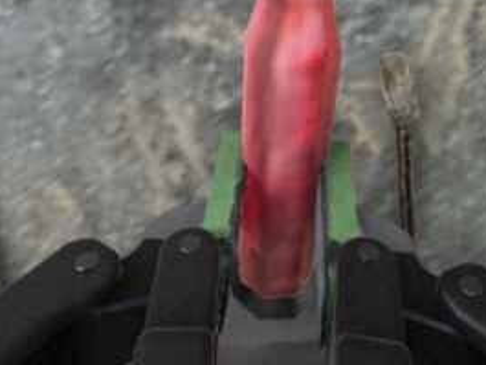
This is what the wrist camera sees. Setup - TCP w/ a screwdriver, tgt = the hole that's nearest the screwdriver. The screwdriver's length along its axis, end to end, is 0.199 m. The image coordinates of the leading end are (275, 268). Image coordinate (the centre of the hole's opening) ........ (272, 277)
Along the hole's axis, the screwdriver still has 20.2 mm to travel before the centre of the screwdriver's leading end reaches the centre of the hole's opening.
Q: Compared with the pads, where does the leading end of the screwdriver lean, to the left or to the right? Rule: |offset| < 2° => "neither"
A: neither
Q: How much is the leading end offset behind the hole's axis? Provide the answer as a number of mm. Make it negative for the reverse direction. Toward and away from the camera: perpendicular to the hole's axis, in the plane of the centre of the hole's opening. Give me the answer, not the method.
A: -10.3
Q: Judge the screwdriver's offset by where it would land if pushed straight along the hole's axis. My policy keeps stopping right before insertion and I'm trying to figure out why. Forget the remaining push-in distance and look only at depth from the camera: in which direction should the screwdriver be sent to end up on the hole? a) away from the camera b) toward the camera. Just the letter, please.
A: a
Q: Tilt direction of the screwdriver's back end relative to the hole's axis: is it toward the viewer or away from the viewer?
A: Away
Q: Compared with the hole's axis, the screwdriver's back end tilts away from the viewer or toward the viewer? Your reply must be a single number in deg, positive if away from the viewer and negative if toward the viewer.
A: 1.8
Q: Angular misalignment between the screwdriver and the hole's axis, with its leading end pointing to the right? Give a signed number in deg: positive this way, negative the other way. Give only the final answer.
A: 8.3
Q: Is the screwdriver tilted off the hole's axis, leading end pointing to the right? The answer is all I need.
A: Yes
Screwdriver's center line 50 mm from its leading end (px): (283, 141)
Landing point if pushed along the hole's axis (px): (264, 305)
